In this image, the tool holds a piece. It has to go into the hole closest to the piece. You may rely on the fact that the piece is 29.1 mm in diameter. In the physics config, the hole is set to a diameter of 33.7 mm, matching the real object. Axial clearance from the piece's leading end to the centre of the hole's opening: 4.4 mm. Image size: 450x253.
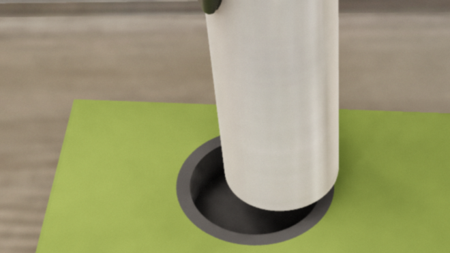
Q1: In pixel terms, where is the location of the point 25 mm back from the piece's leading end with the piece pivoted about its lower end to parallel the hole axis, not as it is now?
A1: (283, 95)
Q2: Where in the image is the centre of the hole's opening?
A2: (255, 184)
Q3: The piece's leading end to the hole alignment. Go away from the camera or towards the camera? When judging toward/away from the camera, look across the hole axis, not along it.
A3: towards
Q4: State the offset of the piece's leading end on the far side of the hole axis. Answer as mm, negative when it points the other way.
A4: 1.7
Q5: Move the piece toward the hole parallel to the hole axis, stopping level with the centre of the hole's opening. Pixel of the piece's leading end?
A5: (281, 179)
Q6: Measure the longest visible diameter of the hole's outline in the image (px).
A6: 131
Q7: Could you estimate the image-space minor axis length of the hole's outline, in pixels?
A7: 95
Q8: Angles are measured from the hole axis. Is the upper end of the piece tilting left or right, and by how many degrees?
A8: Left, 3 degrees
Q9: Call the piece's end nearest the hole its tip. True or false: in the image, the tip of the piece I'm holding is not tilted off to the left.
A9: True
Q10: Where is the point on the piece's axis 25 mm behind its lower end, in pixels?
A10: (277, 96)
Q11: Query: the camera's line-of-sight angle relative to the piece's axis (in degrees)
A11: 43
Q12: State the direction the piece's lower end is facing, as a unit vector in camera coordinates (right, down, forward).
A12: [0.04, 0.66, 0.75]
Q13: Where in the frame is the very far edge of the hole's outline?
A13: (256, 138)
